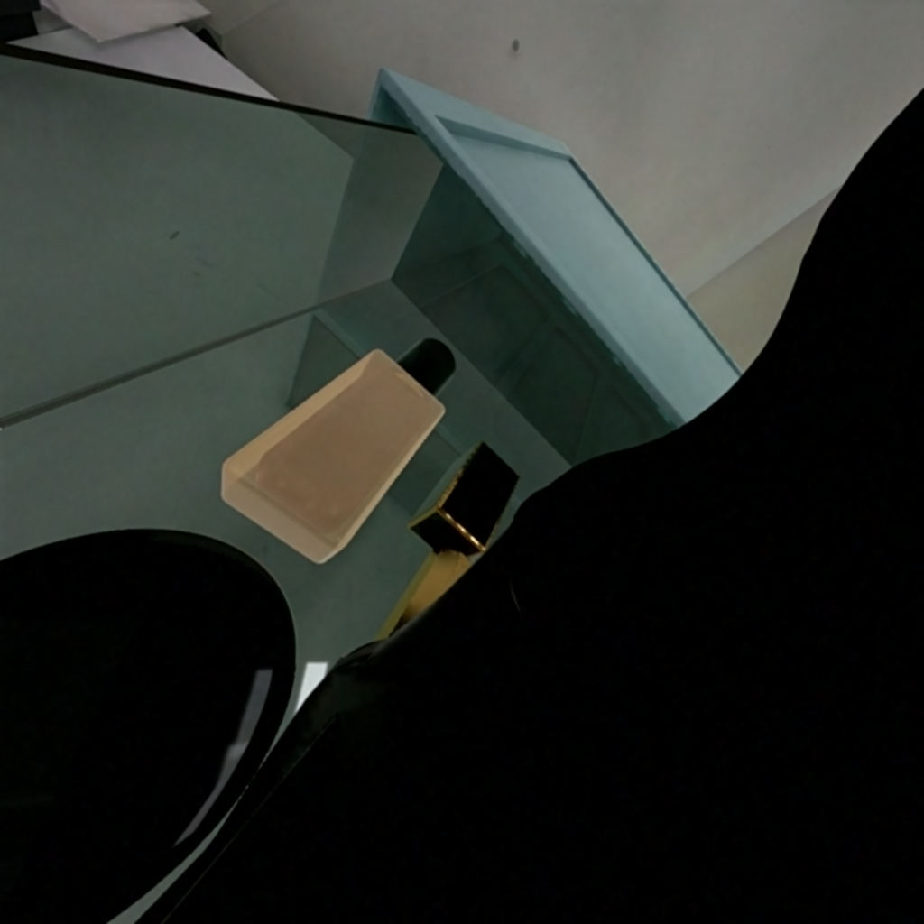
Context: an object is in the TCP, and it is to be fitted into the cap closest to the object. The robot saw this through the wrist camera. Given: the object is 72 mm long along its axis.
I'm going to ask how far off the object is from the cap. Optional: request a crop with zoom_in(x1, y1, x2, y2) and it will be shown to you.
zoom_in(380, 490, 510, 620)
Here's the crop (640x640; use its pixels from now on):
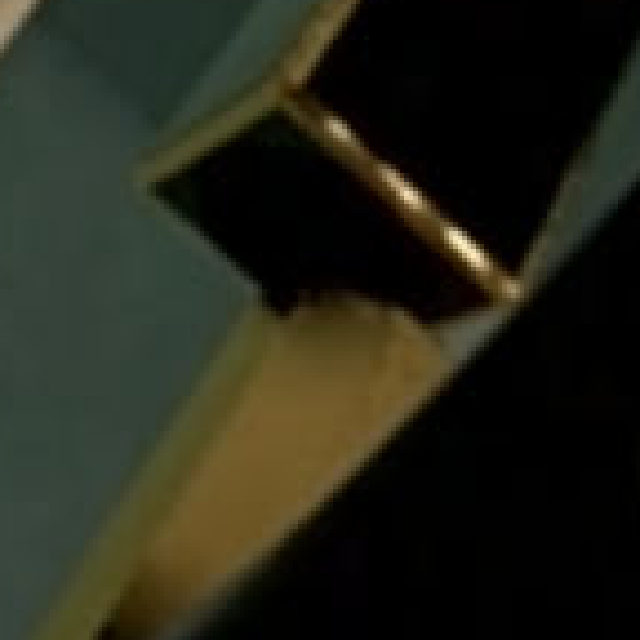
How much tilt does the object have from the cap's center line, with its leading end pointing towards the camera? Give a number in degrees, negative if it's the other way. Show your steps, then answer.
If it were straight, the object would be seen about 63° from end-on
It's seen about 62° from end-on
Its rear end leans 63 - 62 = 1° closer to the camera, so its leading end points farther from the camera
Final answer: -1
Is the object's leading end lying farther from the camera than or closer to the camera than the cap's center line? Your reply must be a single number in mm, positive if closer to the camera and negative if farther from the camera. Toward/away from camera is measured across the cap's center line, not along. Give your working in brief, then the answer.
Leading end at (363, 366), cap at (313, 242)
Gap along the axis ≈ 4.3 mm
Pushed straight in, it lands at (390, 315)
Its miss has a component of 22.7 px farther from the camera
Scale that way ≈ 7.27 px/mm
Offset = 22.7 / 7.27 = 3.1 mm
Final answer: -3.1
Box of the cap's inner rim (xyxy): [195, 144, 437, 331]
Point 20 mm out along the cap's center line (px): (158, 497)
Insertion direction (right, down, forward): [0.42, -0.60, 0.68]
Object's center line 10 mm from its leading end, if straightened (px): (293, 495)
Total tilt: 2°
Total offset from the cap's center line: 7.8 mm
